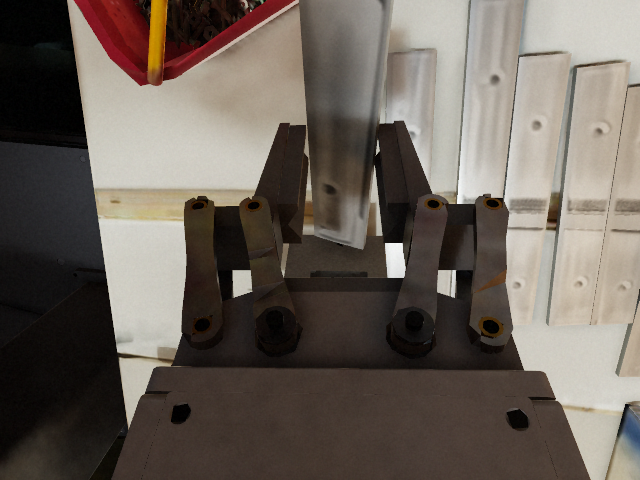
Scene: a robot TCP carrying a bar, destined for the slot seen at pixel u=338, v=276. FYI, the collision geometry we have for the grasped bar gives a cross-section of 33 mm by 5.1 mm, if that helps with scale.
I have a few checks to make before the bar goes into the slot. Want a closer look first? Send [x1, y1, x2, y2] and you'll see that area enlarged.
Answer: [190, 0, 520, 330]
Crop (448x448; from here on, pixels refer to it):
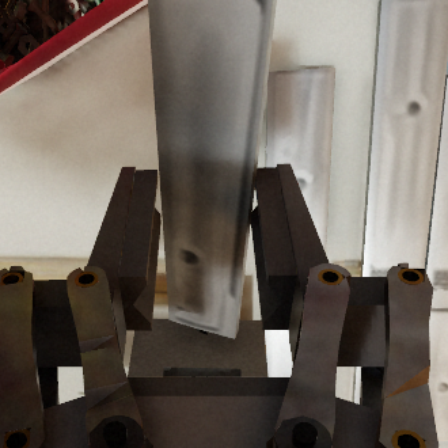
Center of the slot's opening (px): [201, 374]
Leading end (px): [202, 325]
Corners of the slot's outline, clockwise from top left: [163, 367], [240, 368], [241, 382], [162, 380]
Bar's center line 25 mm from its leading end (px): [203, 292]
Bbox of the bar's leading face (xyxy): [168, 312, 238, 339]
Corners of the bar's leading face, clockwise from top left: [171, 312], [238, 331], [234, 339], [168, 320]
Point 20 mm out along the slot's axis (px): [201, 345]
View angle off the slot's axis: 39°
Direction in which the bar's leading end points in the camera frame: [0.03, 0.58, 0.82]
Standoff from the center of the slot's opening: 13.2 mm
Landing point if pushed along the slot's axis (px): [202, 344]
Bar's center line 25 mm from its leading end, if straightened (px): [202, 285]
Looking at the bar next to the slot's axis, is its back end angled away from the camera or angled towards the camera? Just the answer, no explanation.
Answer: Towards
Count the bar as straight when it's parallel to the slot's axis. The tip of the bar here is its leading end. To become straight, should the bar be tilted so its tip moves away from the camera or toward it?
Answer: It should be tilted so its tip moves toward the camera.
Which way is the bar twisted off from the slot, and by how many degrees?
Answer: Clockwise, 17°
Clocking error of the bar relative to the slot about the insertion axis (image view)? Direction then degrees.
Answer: CW 17 deg
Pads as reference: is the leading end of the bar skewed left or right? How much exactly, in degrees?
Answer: 1° left
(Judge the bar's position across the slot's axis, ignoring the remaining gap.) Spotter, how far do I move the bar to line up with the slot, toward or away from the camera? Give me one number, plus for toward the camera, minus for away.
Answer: +18.9 mm
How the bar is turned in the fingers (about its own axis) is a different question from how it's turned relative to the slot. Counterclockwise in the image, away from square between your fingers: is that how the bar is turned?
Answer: No
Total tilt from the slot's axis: 9°
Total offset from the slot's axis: 18.9 mm
